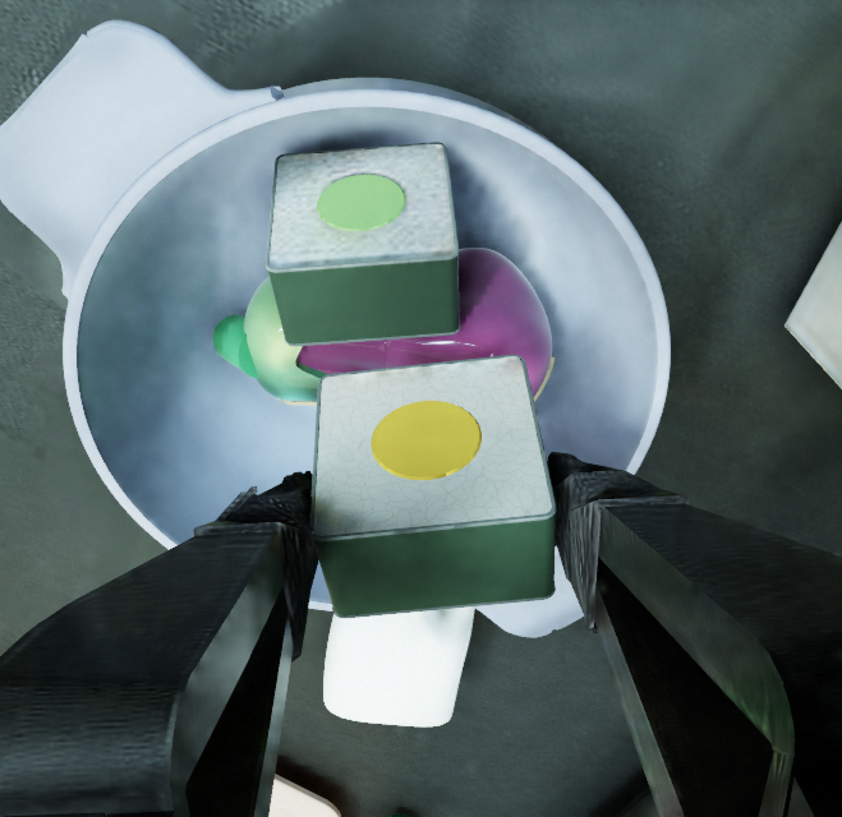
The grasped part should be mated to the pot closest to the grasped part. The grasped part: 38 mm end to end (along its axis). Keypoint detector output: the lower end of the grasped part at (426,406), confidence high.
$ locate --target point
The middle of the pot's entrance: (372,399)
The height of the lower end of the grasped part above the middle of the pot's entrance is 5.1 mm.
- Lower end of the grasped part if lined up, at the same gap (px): (372,414)
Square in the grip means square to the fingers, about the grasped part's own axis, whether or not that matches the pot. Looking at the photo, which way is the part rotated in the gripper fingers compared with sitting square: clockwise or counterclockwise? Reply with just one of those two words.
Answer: counterclockwise
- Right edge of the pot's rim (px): (656,388)
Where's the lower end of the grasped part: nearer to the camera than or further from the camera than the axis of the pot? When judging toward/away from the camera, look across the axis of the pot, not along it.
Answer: Nearer
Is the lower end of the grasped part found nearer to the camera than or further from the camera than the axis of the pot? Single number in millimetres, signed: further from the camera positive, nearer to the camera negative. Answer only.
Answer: -1.1
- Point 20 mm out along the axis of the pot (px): (372,460)
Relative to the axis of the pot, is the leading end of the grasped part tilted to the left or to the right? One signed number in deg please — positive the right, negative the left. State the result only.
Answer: 0
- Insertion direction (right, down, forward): [-0.03, -0.54, 0.84]
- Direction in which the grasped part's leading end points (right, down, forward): [-0.04, -0.68, 0.73]
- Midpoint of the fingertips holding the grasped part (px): (430,479)
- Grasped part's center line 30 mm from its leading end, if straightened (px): (435,507)
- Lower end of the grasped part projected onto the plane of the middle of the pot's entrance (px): (424,392)
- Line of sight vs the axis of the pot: 32°
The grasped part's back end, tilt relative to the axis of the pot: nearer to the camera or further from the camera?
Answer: Further
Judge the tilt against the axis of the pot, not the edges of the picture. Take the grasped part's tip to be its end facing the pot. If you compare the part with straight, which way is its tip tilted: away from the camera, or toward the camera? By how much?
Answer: Toward the camera, 11 degrees
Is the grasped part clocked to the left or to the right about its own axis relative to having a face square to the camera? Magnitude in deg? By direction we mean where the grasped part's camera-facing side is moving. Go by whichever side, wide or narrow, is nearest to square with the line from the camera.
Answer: Left, 2°
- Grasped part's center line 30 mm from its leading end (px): (435,531)
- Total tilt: 11°
